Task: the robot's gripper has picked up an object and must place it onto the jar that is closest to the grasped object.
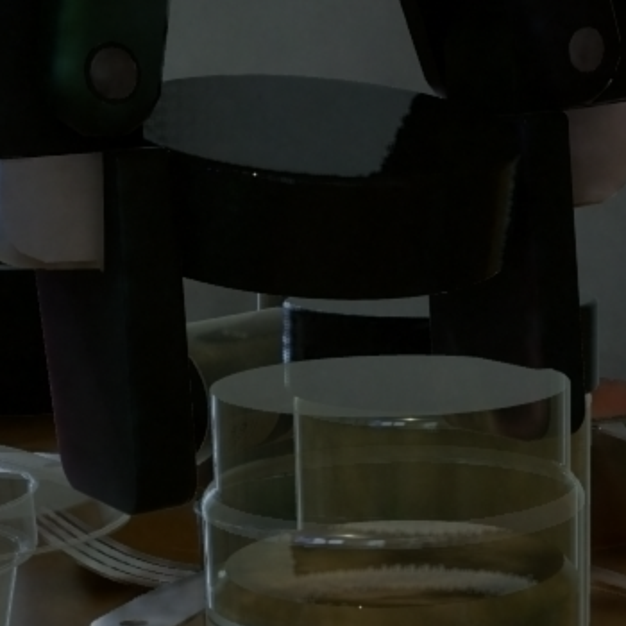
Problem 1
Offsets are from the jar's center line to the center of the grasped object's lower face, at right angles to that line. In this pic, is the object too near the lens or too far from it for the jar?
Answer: Too far
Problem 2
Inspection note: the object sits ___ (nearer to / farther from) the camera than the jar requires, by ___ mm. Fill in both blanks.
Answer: Farther from, 5 mm
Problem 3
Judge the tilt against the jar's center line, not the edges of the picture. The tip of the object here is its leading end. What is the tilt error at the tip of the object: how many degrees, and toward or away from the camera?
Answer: 12° away from the camera
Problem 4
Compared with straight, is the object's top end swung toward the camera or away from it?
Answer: The top end is swung toward the camera.
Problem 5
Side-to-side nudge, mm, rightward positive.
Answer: 9 mm
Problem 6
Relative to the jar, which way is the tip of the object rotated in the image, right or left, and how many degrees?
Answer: Left, 5 degrees
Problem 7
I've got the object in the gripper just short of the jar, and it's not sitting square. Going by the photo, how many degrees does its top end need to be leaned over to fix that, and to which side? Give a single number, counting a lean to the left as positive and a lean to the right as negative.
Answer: 5°
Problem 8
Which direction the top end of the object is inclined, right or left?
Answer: It is inclined to the right.
